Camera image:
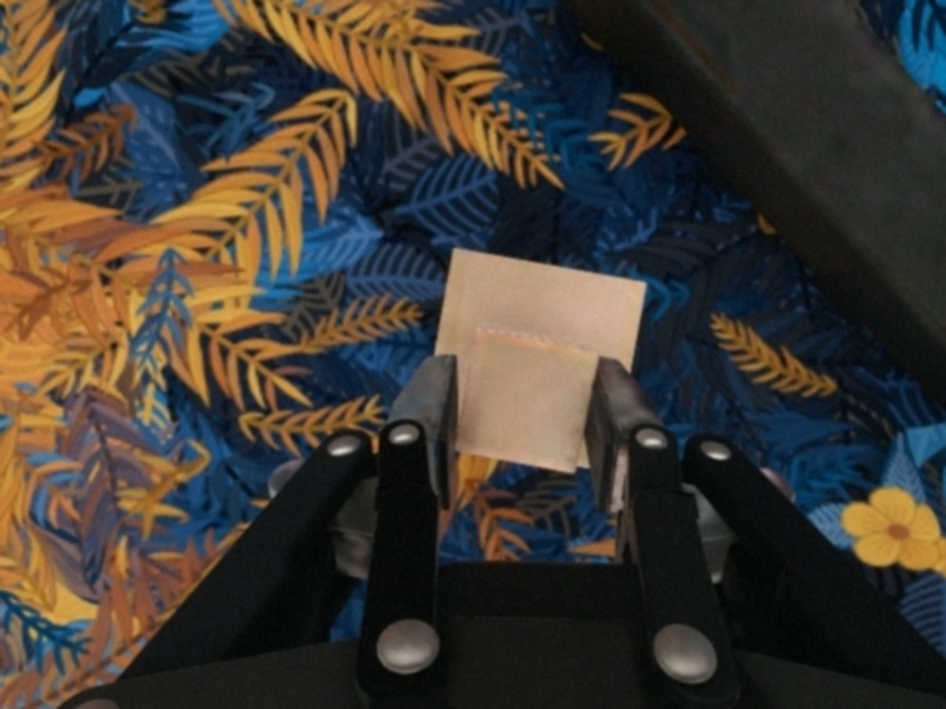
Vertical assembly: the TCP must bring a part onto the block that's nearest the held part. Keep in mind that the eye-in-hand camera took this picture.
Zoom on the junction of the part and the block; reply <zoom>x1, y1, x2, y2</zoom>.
<zoom>280, 100, 700, 520</zoom>
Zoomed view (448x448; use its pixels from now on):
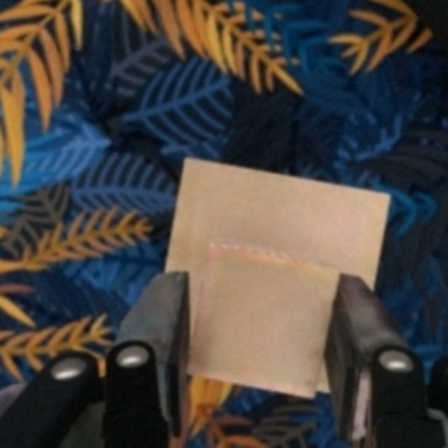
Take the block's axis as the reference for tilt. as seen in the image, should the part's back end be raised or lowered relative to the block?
it should be raised.
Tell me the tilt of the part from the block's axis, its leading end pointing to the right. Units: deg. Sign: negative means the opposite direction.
4
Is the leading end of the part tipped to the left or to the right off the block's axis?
Right
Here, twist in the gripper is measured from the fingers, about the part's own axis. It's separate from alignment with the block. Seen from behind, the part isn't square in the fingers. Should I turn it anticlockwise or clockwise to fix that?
anticlockwise
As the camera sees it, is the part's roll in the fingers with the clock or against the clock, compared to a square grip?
with the clock
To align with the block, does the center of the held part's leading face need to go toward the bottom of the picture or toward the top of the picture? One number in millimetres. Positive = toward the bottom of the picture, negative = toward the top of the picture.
-5.7
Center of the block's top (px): (269, 278)
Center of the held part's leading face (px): (259, 302)
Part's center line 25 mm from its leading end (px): (261, 318)
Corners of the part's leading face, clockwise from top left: (214, 236), (326, 257), (303, 367), (194, 346)
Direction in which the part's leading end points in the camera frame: [0.06, -0.11, 0.99]
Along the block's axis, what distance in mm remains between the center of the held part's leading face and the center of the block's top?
Can't tell exactly when looking along the axis: roughly 4 to 25 mm. A side view would help.
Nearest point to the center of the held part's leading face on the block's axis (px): (275, 280)
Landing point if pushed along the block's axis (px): (255, 298)
